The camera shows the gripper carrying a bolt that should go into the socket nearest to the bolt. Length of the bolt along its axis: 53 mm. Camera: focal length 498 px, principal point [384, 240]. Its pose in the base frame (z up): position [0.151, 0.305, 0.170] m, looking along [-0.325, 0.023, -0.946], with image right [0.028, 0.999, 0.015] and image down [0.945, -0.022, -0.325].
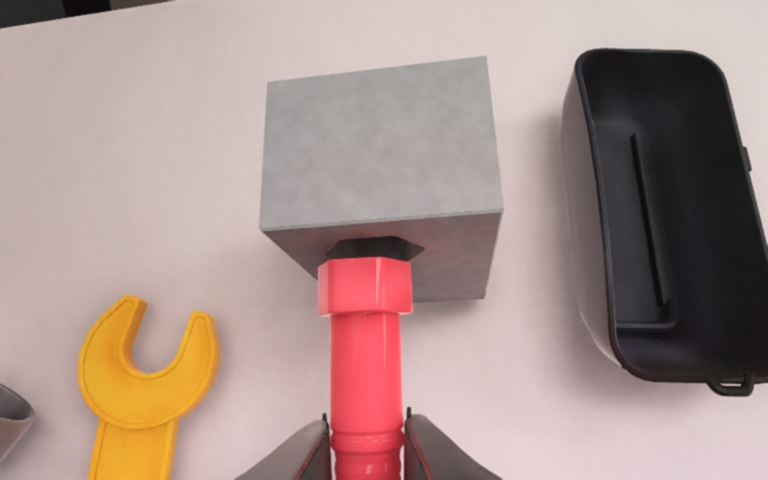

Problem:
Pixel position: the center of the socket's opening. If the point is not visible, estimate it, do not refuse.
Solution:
[375, 252]

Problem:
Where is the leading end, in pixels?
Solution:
[363, 264]

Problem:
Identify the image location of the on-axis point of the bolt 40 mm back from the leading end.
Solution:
[367, 458]

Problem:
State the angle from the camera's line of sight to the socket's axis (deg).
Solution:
72 degrees

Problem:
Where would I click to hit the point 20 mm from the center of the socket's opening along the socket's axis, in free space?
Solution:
[377, 341]

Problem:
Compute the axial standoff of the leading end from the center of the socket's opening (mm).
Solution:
3.4 mm

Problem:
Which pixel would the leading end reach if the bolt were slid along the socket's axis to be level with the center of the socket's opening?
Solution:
[363, 250]

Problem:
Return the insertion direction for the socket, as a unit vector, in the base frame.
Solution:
[-1.00, 0.00, 0.00]

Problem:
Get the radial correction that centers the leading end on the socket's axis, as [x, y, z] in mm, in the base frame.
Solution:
[0.0, 2.6, -1.6]

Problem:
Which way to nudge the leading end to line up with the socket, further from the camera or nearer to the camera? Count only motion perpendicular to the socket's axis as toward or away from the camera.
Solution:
Further

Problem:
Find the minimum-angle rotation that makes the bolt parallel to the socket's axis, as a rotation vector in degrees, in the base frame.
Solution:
[0, -7, 0]

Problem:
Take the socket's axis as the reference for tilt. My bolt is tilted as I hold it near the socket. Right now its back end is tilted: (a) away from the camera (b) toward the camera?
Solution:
a

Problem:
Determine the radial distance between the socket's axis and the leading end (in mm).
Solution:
3.0 mm
